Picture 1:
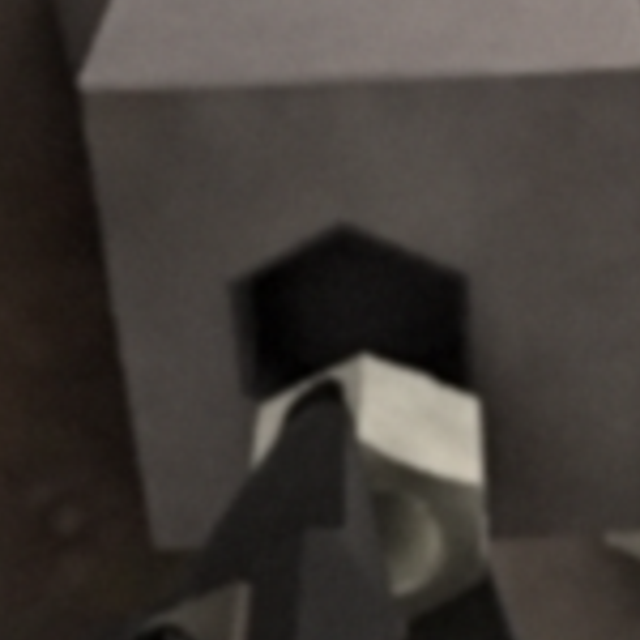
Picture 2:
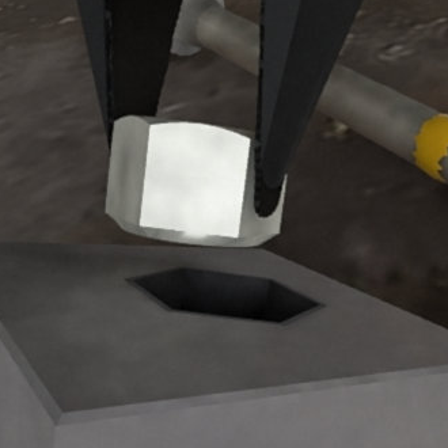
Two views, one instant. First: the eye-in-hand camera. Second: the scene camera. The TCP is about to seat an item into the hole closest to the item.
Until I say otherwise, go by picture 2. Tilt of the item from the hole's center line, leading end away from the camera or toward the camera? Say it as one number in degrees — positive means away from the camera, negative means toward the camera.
-3
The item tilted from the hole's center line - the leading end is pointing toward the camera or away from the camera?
toward
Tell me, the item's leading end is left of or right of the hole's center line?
left
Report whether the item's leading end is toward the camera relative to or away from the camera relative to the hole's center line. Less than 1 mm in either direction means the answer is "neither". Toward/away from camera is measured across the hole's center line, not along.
away
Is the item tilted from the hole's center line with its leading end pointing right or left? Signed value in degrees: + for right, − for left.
1
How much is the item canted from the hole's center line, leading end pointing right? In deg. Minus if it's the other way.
1
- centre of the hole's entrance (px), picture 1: (352, 336)
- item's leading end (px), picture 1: (374, 441)
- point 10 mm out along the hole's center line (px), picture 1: (347, 398)
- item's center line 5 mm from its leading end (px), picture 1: (372, 476)
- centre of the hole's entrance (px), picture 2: (227, 292)
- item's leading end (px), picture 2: (192, 234)
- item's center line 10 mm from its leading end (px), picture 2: (201, 157)
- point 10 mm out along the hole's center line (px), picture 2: (239, 213)
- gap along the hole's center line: 5.5 mm
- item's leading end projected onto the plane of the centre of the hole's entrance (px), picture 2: (186, 275)
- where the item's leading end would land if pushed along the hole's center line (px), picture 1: (375, 407)
